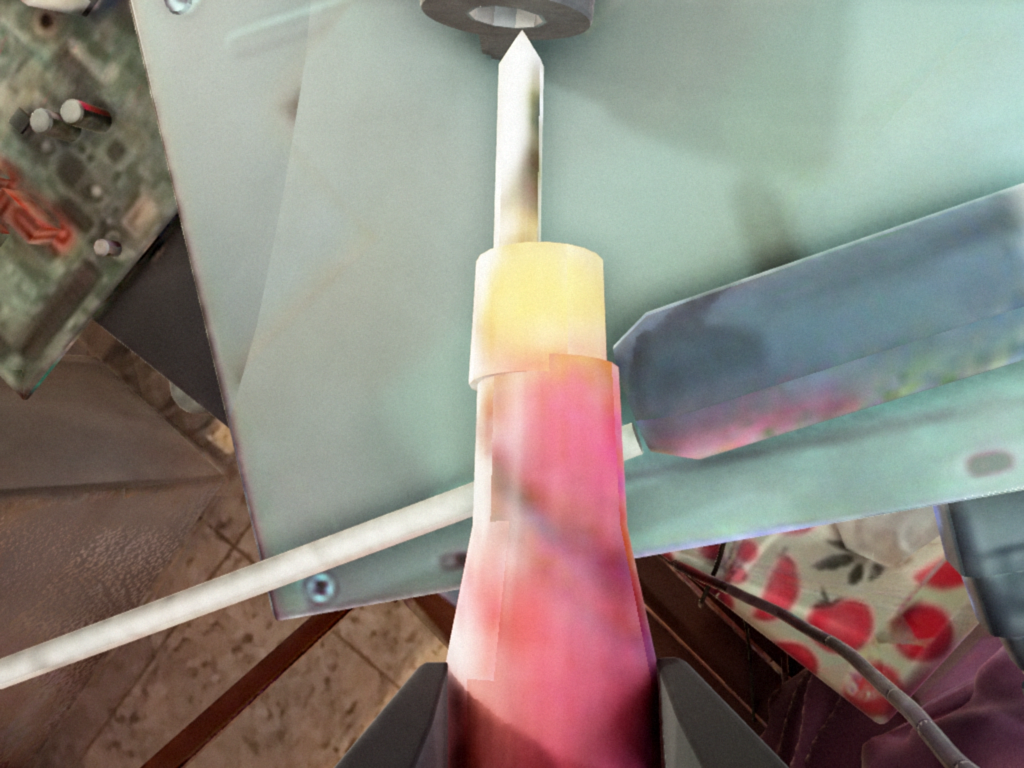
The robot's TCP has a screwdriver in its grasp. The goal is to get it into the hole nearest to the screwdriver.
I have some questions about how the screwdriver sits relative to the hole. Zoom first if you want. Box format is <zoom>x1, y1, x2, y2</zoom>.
<zoom>400, 0, 690, 290</zoom>
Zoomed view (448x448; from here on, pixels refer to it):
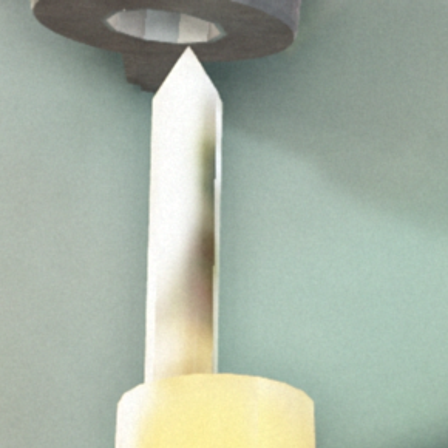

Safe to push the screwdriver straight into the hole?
No. Swing the screwdriver's rear end 4° left and 18° away from the camera, pivoting on its leading end. Shift the screwdriver 0.002 m left and 0.002 m away from the camera. Then push it straight in.

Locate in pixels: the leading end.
x=188, y=46

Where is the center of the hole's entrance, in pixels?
x=163, y=27

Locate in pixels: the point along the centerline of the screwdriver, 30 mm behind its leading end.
x=181, y=393

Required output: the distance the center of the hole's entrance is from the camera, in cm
13.6 cm

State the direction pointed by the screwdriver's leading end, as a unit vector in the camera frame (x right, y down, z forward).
[0.02, -0.98, 0.22]

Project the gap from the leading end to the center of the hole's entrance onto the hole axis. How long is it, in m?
0.002 m

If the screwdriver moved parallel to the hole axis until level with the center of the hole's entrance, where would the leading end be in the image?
x=190, y=22

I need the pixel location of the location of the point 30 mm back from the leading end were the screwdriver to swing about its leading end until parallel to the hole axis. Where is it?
x=153, y=413

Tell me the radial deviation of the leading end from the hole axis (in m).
0.003 m
